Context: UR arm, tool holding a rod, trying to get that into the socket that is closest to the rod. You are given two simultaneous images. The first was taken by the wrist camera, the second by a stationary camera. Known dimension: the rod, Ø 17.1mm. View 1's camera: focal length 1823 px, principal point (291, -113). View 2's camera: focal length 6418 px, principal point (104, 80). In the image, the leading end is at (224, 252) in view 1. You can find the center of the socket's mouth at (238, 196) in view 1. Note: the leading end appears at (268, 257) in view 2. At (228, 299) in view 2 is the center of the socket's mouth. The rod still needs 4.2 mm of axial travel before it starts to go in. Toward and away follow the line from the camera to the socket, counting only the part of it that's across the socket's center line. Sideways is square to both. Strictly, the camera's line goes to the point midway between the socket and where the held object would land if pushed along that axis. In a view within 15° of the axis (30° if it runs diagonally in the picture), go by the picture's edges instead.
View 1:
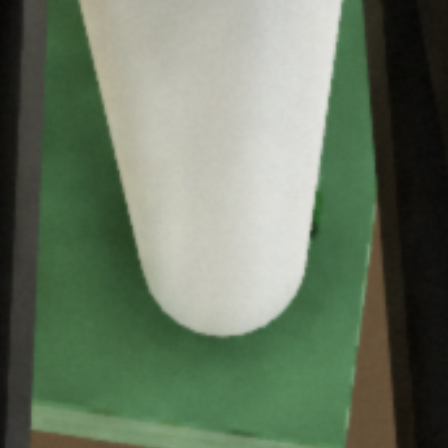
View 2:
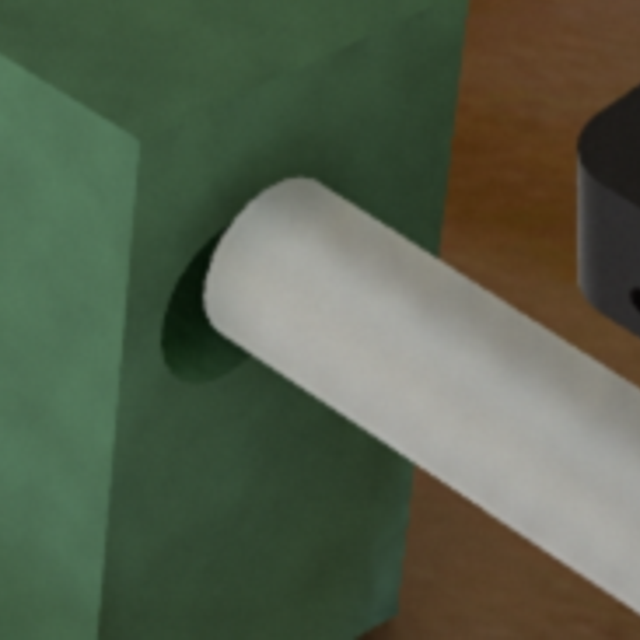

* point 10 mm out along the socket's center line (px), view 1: (237, 173)
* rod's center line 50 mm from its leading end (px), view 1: (217, 108)
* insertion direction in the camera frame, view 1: [-0.01, 0.39, 0.92]
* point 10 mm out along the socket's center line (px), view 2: (302, 345)
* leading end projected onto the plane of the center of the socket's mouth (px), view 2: (237, 237)
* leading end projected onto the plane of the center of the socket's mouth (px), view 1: (225, 260)
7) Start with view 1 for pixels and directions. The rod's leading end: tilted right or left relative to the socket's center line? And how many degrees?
left, 1°
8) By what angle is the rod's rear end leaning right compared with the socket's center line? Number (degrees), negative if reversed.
1
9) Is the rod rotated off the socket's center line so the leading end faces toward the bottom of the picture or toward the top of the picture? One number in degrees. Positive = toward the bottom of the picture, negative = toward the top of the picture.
1
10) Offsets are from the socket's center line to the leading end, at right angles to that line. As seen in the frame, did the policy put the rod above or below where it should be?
Below
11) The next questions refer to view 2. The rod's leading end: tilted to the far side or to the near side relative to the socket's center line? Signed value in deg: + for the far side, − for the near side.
0
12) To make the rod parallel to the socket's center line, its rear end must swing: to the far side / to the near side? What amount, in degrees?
0°
